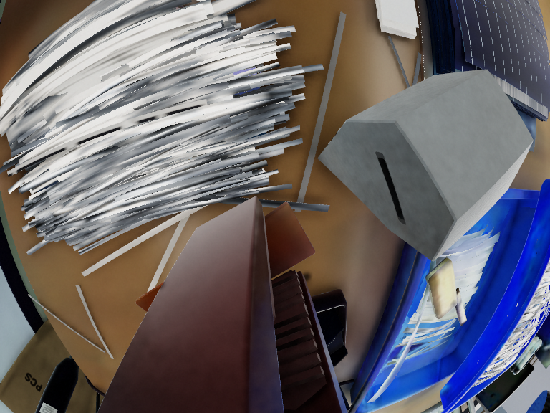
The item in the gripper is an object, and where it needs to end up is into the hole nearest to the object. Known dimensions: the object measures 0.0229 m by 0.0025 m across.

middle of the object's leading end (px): (303, 228)
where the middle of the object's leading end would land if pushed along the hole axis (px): (382, 178)
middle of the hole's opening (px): (392, 190)
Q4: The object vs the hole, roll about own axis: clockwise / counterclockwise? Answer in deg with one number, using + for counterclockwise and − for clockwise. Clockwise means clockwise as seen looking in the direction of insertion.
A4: -9
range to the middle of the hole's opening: 8.5 cm
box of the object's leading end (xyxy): [286, 200, 317, 252]
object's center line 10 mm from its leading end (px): (276, 244)
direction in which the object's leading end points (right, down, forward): [0.85, -0.52, -0.01]
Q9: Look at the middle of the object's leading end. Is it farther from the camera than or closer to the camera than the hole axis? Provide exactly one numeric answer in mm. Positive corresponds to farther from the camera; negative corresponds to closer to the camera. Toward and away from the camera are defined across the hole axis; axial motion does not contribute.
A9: 2
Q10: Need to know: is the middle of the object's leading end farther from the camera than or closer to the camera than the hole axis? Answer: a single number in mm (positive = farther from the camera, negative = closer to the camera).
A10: 2
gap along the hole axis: 32 mm
